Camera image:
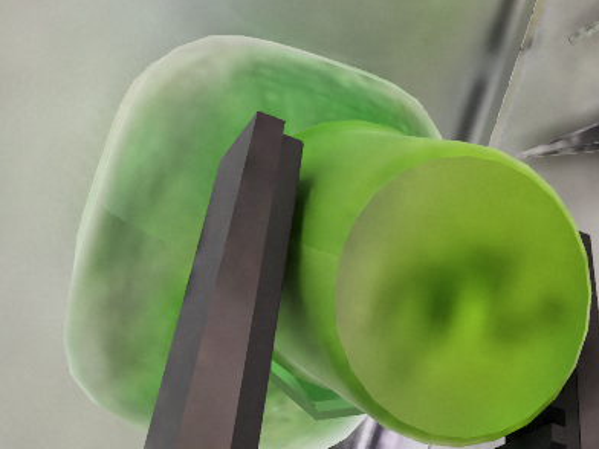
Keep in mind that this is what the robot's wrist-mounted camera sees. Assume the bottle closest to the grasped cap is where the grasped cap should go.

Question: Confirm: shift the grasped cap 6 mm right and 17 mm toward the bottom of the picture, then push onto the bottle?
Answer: No. Tilt the grasped cap's rear end 5° left and 5° toward the bottom of the picture, pivoting on its leading end. Then make that move, and slide it straight on.
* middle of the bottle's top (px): (348, 328)
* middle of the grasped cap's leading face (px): (351, 251)
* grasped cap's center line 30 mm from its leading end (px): (446, 270)
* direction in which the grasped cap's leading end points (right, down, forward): [-0.33, 0.09, 0.94]
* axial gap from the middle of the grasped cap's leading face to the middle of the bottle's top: 22 mm
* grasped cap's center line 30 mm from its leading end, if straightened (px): (424, 296)
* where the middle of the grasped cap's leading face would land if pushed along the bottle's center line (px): (315, 228)
